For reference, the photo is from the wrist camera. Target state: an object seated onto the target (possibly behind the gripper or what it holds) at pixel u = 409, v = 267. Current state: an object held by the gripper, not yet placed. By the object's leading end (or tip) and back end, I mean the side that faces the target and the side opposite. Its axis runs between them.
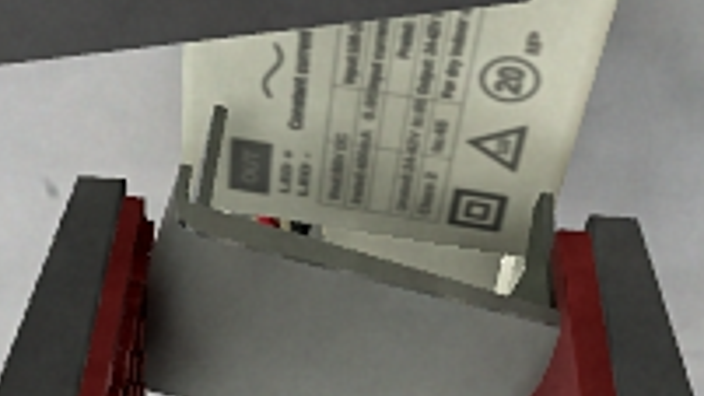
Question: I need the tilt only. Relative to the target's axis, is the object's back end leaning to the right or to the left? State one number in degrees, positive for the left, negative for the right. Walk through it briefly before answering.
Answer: Leading end at (353, 220)
10 mm back along its center line: (349, 294)
If it were straight, that would be at (342, 293)
The difference has a component of 7.2 px to the right
At about 10.08 px/mm, that's 7.2 / 10.08 = 0.7 mm
Its back end leans asin(0.7 / 10) = 4° that way, so its leading end points to the left
Final answer: -4
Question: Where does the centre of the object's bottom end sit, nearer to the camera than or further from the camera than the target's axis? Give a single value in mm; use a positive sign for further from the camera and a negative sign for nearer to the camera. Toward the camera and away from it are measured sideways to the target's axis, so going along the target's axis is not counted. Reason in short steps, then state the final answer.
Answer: Leading end at (353, 220), target at (409, 267)
Gap along the axis ≈ 3.6 mm
Pushed straight on, it lands at (357, 195)
Its miss has a component of 63.7 px nearer to the camera
Scale that way ≈ 6.23 px/mm
Offset = 63.7 / 6.23 = 10.2 mm
Final answer: -10.2
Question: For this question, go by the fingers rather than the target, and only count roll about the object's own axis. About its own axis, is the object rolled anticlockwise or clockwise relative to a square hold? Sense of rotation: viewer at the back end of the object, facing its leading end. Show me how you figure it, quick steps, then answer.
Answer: Across its leading end, its midline runs from (190, 178) to (511, 261)
Square in the fingers, that would run from (185, 205) to (522, 235)
So it's rolled about 13° clockwise
Final answer: Clockwise
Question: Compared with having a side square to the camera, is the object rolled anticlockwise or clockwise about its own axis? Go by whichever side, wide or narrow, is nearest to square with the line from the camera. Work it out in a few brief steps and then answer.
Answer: Across its leading end, its midline runs from (190, 178) to (511, 261)
Square to the camera, that would run from (185, 210) to (523, 230)
So it's rolled about 16° clockwise
Final answer: Clockwise
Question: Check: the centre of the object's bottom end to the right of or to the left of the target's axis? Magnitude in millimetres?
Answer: 6.6 mm left
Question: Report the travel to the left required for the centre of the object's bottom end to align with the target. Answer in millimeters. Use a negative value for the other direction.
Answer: -6.6
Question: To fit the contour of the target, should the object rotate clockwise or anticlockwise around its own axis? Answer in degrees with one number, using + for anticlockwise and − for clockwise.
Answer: 12
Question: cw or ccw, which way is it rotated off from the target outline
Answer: cw
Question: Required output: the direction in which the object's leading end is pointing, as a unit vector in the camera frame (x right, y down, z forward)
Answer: [0.08, -0.65, 0.76]
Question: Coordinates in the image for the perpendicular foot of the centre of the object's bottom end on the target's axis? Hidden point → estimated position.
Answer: (406, 292)
